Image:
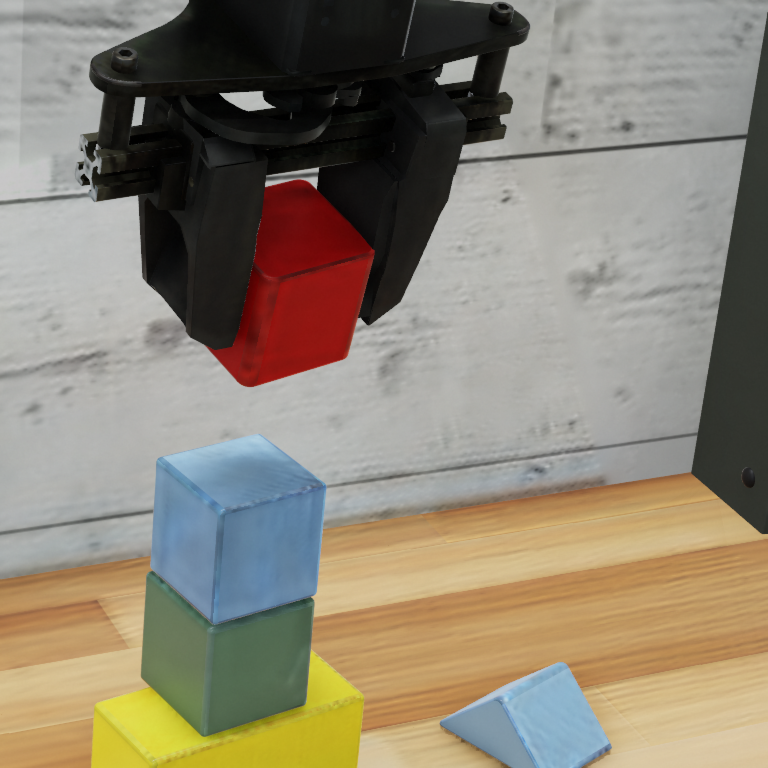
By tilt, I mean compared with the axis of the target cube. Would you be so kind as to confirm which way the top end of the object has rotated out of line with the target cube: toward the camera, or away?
Toward
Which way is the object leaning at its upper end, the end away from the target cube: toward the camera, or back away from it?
Toward the camera
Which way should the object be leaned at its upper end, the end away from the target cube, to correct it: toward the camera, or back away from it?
Back away from it
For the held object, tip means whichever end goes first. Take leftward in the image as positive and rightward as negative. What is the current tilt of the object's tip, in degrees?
7°
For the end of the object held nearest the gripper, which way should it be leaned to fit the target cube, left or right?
left
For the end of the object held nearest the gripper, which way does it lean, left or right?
right
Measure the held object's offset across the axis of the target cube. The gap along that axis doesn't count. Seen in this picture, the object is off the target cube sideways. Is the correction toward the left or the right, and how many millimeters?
Toward the left, 2.4 mm
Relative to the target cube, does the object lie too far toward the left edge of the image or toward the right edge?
It lies too far toward the right edge.
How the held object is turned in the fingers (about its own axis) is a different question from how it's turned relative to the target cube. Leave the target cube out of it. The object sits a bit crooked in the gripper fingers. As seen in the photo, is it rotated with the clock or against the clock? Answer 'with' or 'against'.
against
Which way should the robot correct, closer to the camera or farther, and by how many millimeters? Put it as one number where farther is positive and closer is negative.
+4.2 mm
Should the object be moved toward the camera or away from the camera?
away from the camera
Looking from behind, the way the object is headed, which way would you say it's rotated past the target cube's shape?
Counterclockwise.
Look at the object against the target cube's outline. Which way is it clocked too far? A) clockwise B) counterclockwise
B
